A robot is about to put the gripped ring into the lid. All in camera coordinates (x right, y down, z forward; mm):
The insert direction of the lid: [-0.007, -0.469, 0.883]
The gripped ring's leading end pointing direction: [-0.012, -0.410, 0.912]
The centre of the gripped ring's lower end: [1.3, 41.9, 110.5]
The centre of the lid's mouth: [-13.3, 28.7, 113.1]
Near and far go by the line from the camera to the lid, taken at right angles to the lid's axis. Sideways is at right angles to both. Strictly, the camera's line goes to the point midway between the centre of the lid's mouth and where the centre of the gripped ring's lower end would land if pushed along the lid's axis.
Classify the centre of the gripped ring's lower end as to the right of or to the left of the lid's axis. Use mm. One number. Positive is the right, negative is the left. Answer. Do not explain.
15
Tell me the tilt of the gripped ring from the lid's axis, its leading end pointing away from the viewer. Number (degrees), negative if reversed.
4
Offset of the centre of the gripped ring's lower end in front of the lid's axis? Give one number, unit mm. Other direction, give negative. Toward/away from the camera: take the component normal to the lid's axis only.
-9
